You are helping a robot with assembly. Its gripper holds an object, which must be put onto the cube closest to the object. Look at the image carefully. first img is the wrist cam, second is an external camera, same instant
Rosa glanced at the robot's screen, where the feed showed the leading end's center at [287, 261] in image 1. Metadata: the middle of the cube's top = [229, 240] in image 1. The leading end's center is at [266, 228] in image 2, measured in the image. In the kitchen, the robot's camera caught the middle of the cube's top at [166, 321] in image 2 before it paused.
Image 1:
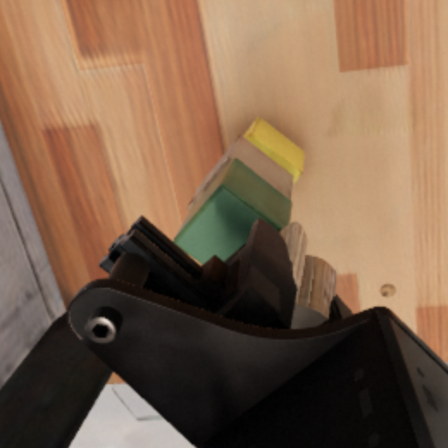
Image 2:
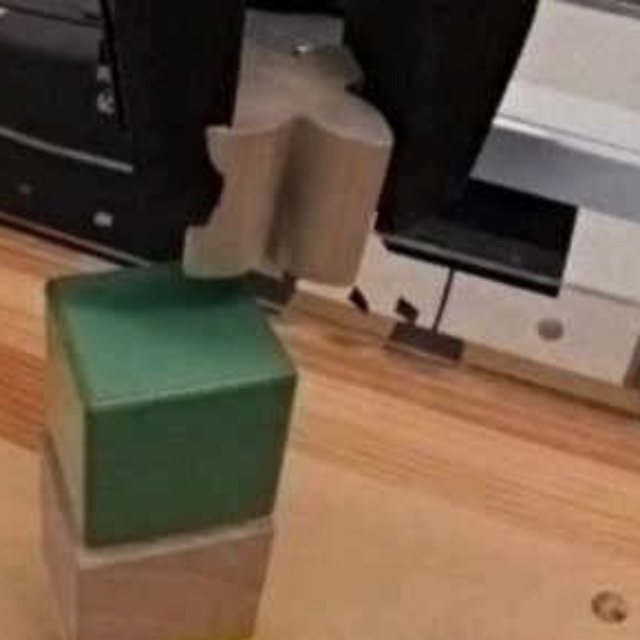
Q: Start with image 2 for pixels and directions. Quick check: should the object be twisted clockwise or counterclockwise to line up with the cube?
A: counterclockwise
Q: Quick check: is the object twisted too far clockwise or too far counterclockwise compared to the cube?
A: clockwise
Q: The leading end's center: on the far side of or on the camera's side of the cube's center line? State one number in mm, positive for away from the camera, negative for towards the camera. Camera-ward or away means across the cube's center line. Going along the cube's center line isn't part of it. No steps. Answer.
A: 15.3
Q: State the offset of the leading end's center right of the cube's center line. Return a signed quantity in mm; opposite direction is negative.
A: 12.9
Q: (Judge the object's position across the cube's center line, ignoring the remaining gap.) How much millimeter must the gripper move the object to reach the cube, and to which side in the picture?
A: 12.9 mm to the left
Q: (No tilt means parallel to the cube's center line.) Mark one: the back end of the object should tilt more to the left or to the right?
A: left
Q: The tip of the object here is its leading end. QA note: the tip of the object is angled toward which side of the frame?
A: Left
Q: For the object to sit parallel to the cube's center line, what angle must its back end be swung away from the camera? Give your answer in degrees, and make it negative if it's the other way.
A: 7
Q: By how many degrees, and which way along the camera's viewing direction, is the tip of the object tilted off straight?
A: 7° away from the camera
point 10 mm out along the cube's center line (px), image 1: [224, 254]
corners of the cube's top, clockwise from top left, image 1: [221, 183], [290, 236], [237, 291], [170, 243]
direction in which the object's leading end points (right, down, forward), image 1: [0.11, -0.49, 0.87]
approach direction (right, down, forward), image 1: [0.04, -0.39, 0.92]
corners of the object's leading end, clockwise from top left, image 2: [181, 171], [338, 183], [360, 290], [182, 278]
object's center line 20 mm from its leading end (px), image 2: [288, 111]
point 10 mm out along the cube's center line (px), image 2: [169, 261]
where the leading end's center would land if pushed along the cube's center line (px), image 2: [262, 265]
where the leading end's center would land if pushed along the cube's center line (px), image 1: [288, 251]
